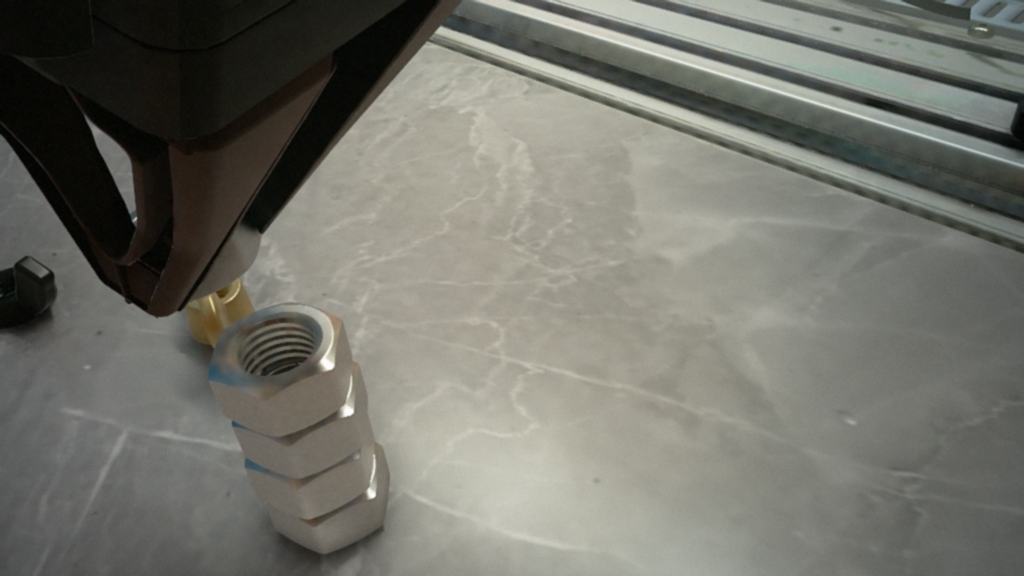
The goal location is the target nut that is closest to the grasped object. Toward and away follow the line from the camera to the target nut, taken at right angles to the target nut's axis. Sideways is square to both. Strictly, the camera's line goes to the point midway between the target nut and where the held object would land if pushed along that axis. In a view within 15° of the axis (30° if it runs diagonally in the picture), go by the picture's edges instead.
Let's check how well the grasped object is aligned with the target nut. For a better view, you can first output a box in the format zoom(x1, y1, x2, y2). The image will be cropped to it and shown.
zoom(30, 160, 420, 550)
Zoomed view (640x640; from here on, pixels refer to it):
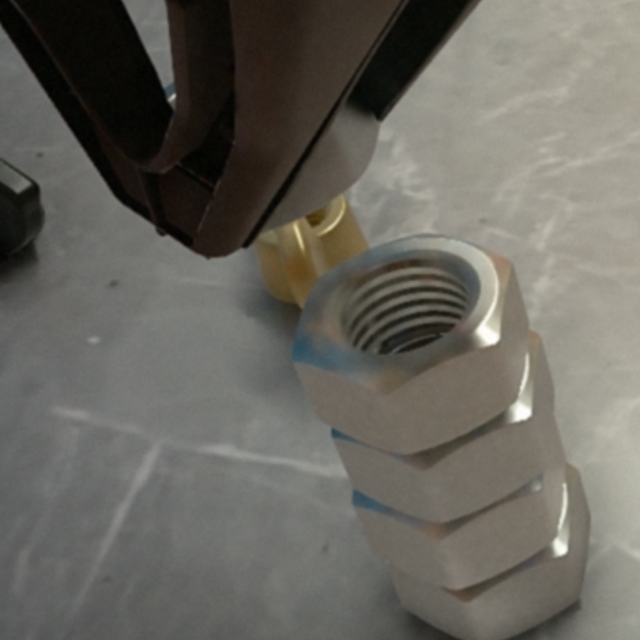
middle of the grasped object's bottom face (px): [277, 180]
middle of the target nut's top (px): [403, 299]
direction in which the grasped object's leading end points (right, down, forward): [0.22, 0.80, 0.56]
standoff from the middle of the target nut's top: 10.5 mm
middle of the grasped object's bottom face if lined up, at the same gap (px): [380, 229]
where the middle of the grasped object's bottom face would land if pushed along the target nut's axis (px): [304, 249]
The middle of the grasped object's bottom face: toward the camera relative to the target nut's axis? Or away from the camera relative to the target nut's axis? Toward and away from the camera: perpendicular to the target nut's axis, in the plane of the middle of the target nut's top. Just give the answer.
away
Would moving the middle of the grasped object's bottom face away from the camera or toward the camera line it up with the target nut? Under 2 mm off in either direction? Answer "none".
toward
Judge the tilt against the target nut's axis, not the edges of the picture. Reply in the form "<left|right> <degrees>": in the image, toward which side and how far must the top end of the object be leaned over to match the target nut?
right 5
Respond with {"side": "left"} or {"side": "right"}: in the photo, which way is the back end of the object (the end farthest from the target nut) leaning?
{"side": "left"}
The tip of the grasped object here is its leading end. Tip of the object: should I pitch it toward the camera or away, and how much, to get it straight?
Away, 8°
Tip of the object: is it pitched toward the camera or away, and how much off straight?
Toward, 8°
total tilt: 10°
